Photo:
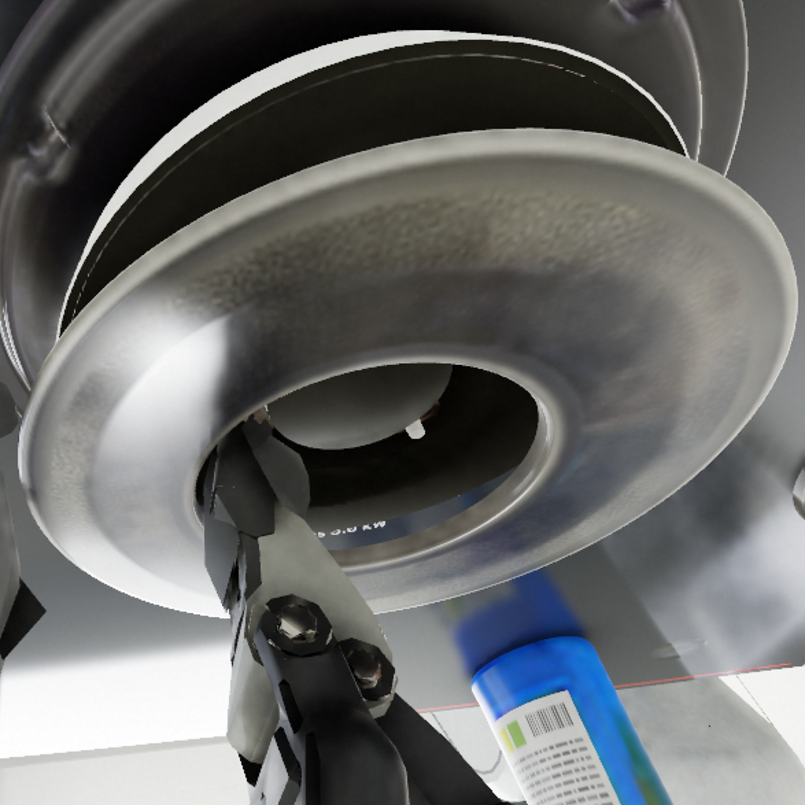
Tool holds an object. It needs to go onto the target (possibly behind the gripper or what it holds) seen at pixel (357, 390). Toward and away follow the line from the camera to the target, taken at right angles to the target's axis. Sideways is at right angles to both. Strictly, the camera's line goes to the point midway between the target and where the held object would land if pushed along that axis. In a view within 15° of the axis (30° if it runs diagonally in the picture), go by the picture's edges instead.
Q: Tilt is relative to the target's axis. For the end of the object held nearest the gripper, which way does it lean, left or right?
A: left
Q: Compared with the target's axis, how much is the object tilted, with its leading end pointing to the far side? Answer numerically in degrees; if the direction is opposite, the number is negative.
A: -2
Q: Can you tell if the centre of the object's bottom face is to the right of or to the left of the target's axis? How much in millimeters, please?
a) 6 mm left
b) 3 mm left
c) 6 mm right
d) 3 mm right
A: a
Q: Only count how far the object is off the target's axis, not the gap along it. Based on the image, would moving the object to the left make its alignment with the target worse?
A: Yes
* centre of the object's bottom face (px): (355, 468)
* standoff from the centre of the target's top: 20 mm
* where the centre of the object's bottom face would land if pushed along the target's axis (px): (328, 398)
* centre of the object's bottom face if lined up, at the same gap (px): (388, 459)
